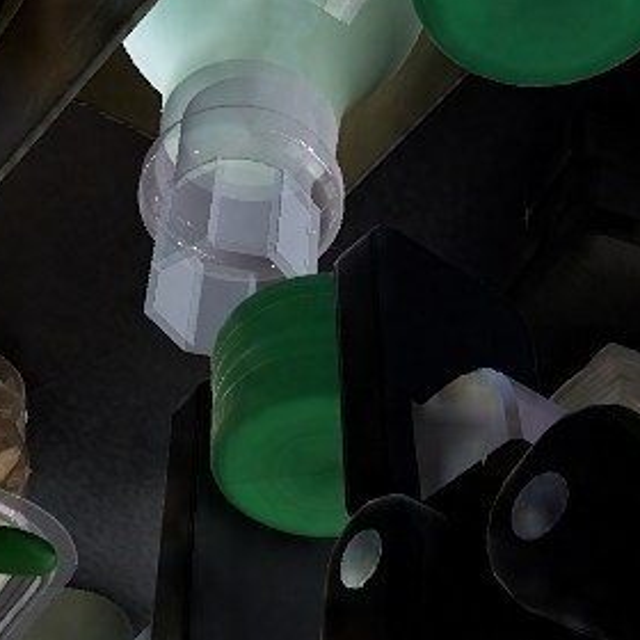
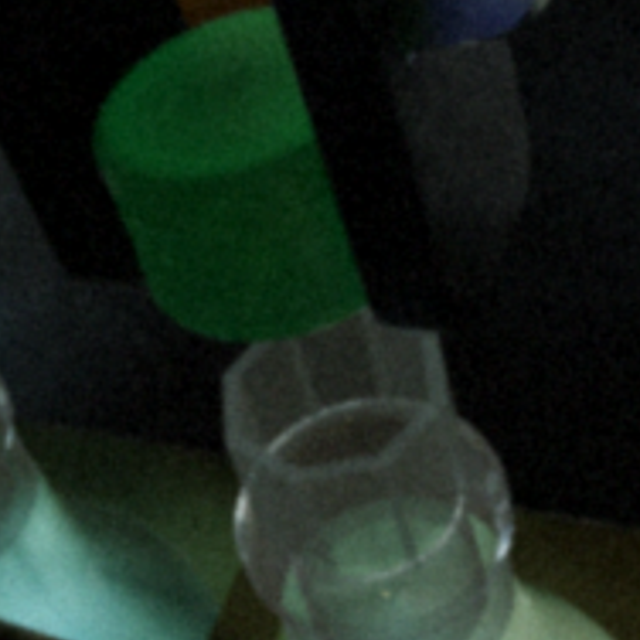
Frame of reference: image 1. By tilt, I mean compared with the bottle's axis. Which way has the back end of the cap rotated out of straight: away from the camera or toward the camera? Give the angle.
Toward the camera, 2°
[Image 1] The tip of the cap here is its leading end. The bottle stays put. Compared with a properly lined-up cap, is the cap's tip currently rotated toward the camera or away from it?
The tip is rotated 2° away from the camera.
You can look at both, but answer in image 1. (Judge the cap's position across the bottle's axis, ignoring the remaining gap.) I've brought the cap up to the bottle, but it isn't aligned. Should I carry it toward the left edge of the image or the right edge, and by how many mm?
The left edge, 11 mm
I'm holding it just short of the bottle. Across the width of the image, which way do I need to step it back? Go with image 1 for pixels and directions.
To the left.
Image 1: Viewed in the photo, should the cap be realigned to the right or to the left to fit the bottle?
Left
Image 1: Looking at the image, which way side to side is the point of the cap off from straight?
Left
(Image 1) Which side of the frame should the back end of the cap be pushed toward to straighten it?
Left
